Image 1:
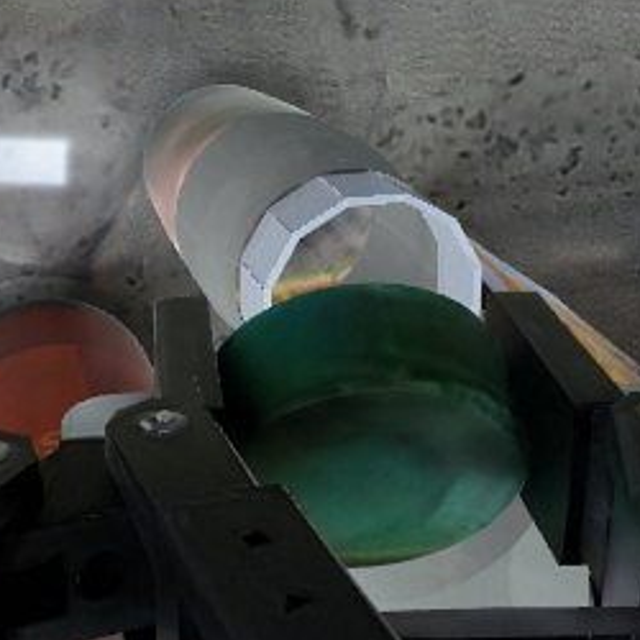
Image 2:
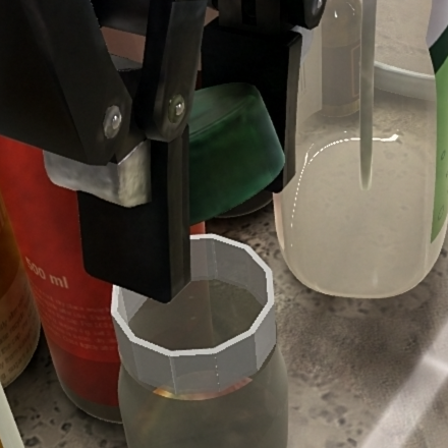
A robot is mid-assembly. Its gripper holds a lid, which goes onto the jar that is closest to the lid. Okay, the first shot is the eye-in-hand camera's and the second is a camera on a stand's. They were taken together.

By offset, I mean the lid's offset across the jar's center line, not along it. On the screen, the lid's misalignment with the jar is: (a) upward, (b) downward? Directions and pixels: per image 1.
(b) downward

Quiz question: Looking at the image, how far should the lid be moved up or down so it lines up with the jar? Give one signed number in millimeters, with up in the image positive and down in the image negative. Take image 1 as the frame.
+3.6 mm

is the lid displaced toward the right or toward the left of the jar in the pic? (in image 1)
toward the left

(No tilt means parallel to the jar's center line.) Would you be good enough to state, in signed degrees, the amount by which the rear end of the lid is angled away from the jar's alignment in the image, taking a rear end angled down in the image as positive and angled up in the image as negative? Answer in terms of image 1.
+26°

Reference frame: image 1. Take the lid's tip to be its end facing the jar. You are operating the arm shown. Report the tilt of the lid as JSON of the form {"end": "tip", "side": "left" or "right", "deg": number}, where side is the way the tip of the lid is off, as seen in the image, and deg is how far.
{"end": "tip", "side": "right", "deg": 8}

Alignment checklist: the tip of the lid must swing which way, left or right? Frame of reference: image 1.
left
